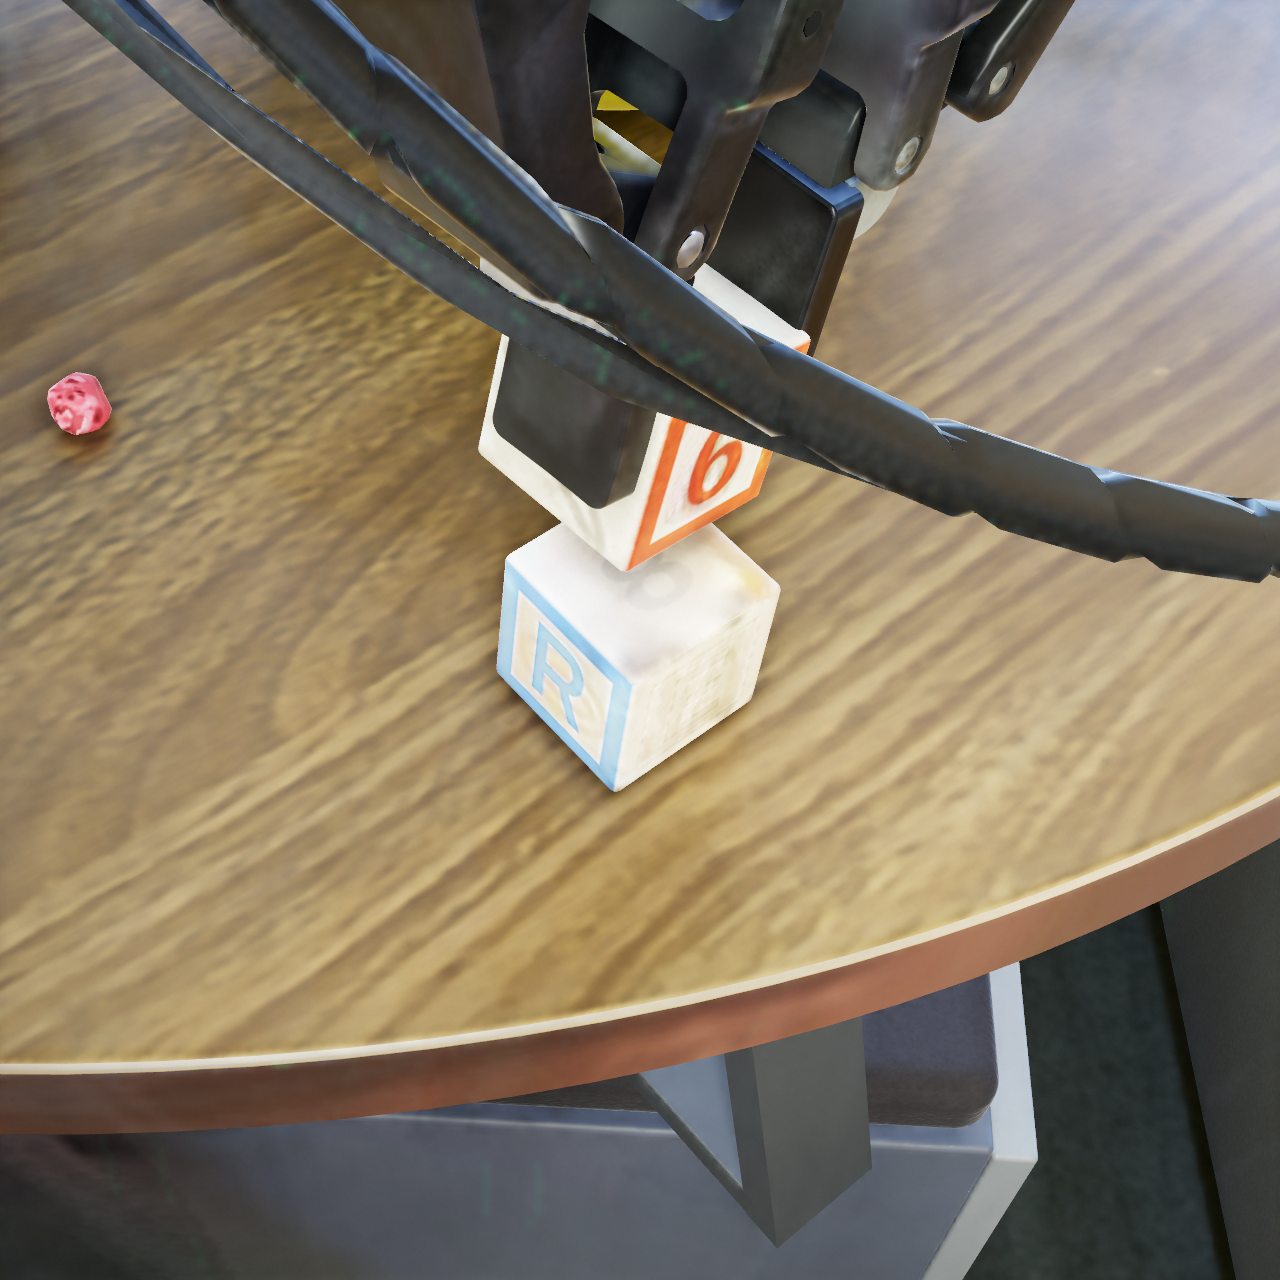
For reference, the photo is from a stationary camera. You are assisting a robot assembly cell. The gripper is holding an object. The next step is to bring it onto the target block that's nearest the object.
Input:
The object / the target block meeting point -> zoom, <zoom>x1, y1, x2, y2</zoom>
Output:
<zoom>390, 150, 1030, 790</zoom>
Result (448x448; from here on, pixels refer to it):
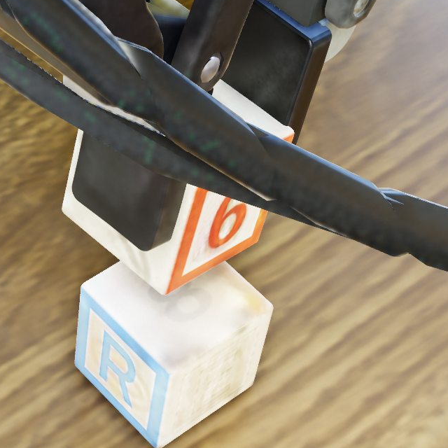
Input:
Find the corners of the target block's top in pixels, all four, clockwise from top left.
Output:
(77, 283), (183, 219), (277, 304), (171, 375)
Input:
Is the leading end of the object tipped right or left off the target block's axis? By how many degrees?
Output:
6 degrees left
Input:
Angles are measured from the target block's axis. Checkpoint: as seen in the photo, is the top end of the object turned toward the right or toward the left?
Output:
right
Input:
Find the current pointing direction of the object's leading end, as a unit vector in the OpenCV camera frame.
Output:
[-0.21, 0.70, 0.69]
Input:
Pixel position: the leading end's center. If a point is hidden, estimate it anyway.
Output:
(160, 228)
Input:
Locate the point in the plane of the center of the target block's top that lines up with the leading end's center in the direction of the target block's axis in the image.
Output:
(157, 248)
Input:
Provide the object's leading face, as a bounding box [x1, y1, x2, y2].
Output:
[57, 163, 260, 299]
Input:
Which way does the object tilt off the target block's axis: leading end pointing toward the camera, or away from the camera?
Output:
Toward
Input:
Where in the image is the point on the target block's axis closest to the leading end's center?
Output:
(180, 274)
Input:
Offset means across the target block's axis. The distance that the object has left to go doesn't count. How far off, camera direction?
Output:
11.4 mm too far from the camera.
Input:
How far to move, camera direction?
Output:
11.4 mm toward the camera.
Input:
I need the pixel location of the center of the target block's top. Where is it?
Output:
(177, 294)
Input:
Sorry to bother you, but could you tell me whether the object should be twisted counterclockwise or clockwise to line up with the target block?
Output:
Clockwise
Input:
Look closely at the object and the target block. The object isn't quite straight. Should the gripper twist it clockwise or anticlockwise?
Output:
clockwise
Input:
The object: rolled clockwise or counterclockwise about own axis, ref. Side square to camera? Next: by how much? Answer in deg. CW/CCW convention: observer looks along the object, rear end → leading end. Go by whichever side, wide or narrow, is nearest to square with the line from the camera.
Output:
34 degrees clockwise
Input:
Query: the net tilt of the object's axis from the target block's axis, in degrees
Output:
11
